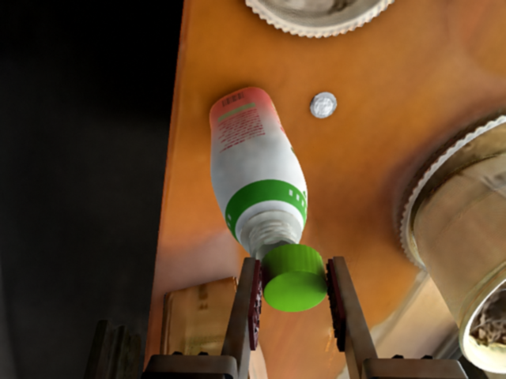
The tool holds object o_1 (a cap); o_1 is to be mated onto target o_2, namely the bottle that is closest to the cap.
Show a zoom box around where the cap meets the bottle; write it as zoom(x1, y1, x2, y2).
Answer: zoom(240, 210, 360, 330)
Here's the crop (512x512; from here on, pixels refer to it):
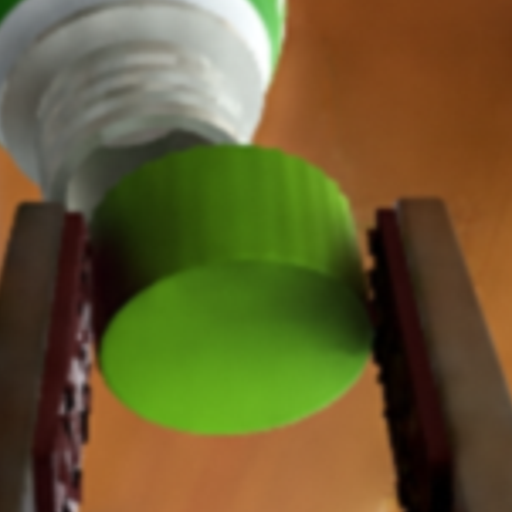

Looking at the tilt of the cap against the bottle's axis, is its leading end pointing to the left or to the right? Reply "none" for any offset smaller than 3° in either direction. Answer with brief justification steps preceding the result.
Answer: Leading end at (217,239)
10 mm back along its center line: (229,307)
If it were straight, that would be at (235,305)
The difference has a component of 6.7 px to the left
At about 9.0 px/mm, that's 6.7 / 9.0 = 0.7 mm
Its rear end leans asin(0.7 / 10) = 4° that way, so its leading end points to the right
Answer: Right

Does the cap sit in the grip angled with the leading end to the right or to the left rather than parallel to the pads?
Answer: Left

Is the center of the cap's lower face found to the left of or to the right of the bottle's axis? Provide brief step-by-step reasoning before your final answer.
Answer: Leading end at (217,239), bottle at (151,191)
Gap along the axis ≈ 8.2 mm
Pushed straight on, it lands at (204,190)
Its miss has a component of 51.9 px to the right
Scale that way ≈ 8.28 px/mm
Offset = 51.9 / 8.28 = 6.3 mm
Answer: Right
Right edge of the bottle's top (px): (252,167)
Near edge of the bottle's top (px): (131,117)
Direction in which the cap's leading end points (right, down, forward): [-0.04, -0.58, 0.81]
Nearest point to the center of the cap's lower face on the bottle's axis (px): (162,241)
